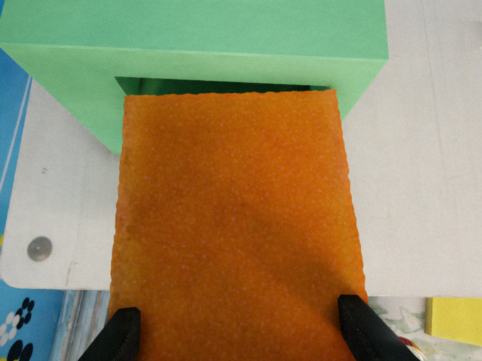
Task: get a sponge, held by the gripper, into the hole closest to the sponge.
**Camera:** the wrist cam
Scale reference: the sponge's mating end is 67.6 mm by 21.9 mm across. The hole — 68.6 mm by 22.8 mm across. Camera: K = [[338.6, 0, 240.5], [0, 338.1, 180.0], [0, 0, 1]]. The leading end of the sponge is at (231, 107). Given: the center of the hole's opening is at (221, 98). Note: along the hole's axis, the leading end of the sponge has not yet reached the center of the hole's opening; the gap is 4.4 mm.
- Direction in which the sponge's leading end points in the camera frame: [-0.04, -0.96, 0.28]
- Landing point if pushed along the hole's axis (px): (232, 96)
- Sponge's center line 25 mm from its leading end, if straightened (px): (228, 177)
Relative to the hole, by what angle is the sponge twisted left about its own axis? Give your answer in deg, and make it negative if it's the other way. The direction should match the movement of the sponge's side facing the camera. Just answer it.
0
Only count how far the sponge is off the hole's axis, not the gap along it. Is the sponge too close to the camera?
Yes.
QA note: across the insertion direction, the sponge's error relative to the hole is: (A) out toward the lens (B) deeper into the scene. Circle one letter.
A
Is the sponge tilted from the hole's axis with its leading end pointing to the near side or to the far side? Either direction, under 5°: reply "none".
none
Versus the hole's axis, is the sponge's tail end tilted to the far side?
No
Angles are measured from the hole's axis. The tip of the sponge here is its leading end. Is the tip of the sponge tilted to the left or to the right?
The tip is tilted to the left.
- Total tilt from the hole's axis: 5°
